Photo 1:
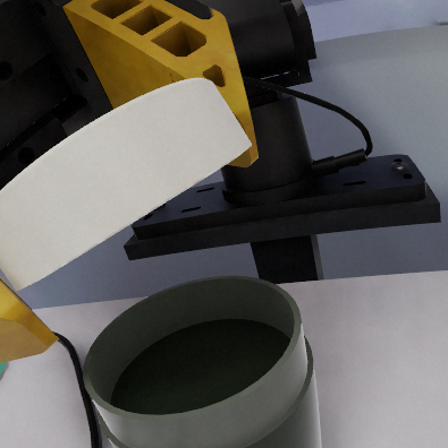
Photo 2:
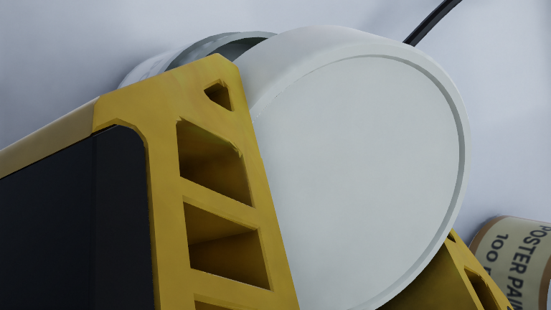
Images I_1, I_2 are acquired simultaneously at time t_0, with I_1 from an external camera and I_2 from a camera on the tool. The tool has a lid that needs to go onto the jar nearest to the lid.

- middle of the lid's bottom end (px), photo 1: (132, 215)
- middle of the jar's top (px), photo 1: (187, 334)
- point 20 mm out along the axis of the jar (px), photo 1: (156, 252)
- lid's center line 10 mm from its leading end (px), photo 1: (105, 173)
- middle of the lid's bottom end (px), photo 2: (310, 167)
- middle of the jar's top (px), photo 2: (263, 133)
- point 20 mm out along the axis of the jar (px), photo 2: (307, 136)
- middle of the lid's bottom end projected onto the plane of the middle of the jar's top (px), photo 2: (249, 158)
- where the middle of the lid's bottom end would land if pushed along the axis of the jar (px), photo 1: (174, 322)

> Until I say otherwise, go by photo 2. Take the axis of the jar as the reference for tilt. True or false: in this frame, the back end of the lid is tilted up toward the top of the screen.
False

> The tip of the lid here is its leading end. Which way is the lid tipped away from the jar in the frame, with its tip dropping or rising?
rising

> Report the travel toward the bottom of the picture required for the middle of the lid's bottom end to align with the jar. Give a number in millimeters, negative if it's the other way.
-6

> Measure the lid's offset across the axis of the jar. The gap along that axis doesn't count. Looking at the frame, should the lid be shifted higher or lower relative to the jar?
Higher

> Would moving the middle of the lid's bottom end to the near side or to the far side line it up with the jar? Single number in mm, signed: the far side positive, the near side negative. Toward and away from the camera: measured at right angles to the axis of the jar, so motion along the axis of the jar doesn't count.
+3

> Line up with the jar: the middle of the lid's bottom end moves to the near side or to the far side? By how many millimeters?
3 mm to the far side
